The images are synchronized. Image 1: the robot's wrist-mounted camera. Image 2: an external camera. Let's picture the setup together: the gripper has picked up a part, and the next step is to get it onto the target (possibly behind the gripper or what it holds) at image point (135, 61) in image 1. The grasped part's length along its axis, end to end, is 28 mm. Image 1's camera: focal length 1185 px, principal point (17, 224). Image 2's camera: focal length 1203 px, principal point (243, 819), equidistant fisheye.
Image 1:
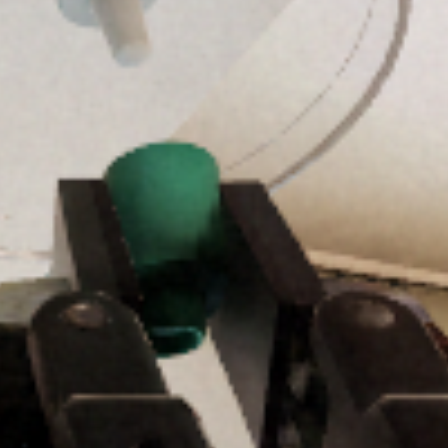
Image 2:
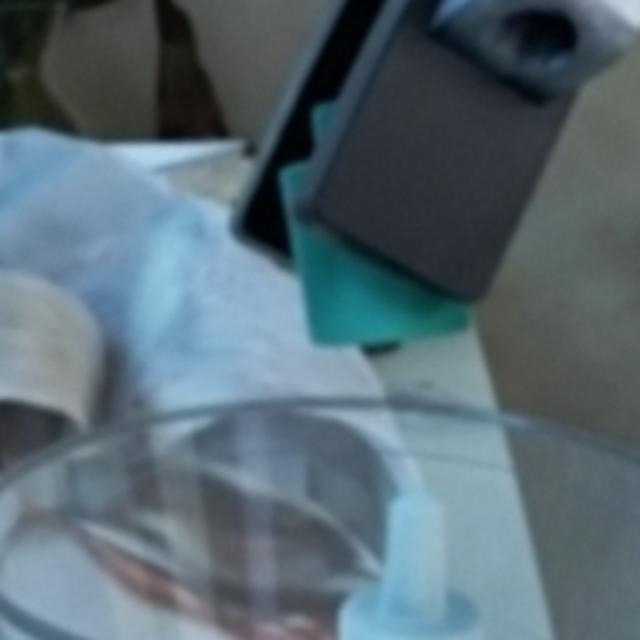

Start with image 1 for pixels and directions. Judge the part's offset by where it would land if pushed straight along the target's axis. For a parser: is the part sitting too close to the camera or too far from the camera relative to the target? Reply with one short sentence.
It is too far from the camera.
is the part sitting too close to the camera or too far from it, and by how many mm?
too far from the camera, 3.0 mm
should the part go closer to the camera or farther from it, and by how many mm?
closer to the camera, 3.0 mm
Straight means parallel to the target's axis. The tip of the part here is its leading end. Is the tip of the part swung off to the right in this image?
Yes.
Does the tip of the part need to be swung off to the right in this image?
No.
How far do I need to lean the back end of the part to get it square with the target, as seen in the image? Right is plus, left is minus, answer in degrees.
13°
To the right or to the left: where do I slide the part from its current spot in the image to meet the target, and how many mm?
To the right, 2.2 mm
